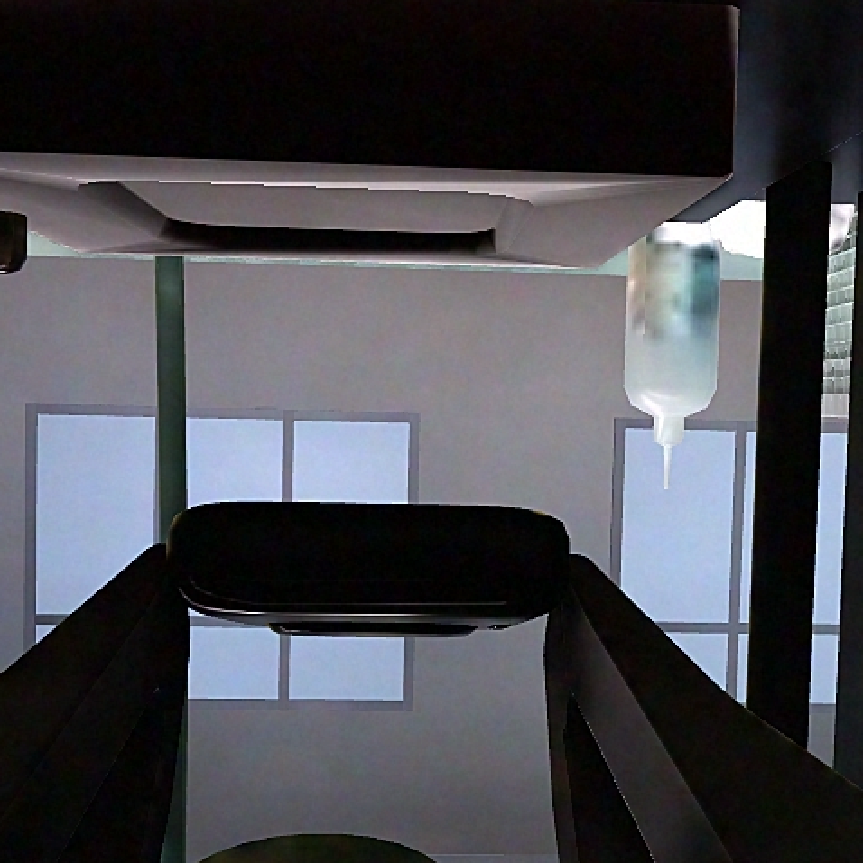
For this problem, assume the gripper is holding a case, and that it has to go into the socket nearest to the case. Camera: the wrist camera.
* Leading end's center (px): [375, 528]
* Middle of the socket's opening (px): [322, 225]
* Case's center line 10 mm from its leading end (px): [372, 621]
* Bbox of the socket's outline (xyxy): [53, 177, 543, 257]
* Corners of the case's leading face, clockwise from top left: [153, 496], [580, 504], [527, 551], [229, 546]
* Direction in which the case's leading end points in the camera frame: [0.01, -0.98, 0.18]
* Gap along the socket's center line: 34.9 mm
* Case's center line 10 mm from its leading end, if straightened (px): [373, 619]
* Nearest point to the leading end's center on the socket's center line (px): [316, 512]

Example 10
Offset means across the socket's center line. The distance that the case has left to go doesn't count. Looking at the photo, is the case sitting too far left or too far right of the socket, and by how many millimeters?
Too far right, 6.8 mm

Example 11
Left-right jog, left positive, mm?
6.8 mm

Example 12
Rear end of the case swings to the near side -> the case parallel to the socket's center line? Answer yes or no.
No

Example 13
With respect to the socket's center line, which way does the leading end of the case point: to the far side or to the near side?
Far side

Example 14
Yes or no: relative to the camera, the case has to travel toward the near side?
No

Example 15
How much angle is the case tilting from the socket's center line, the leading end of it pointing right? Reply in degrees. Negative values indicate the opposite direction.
1

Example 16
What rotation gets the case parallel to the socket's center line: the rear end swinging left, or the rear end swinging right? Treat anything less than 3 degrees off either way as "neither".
neither

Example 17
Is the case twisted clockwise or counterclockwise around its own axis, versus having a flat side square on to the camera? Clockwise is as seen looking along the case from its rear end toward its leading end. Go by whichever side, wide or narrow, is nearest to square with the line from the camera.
Counterclockwise
